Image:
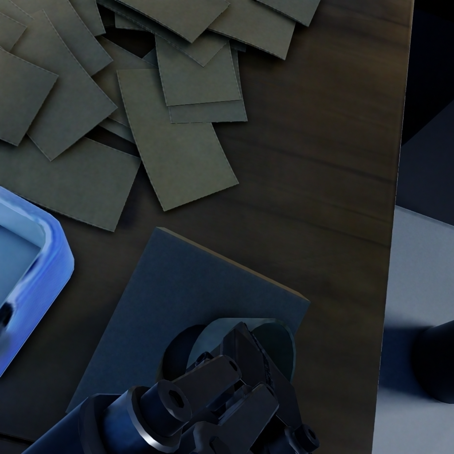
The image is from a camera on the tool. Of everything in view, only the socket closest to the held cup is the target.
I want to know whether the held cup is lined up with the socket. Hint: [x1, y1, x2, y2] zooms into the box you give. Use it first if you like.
[100, 260, 290, 450]
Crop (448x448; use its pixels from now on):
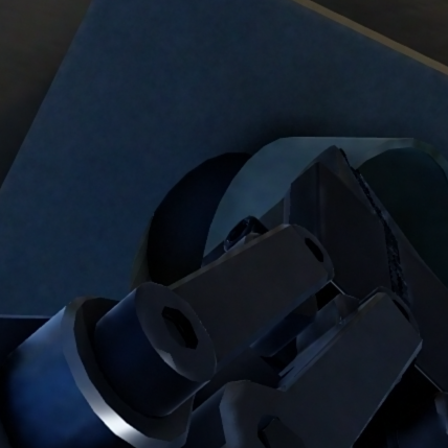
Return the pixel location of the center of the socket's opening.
(206, 253)
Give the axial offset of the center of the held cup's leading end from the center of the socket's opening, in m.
0.011 m
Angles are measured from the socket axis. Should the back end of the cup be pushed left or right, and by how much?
Left, 20°
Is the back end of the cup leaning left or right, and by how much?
Right, 20°
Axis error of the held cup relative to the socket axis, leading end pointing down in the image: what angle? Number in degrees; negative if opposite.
4
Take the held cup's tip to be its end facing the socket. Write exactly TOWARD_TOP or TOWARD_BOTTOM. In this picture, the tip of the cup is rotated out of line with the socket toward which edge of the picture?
TOWARD_BOTTOM
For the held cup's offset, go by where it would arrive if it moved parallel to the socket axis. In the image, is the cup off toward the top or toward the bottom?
Top
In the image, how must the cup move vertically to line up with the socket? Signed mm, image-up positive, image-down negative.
-7 mm
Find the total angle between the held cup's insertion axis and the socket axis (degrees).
20 degrees
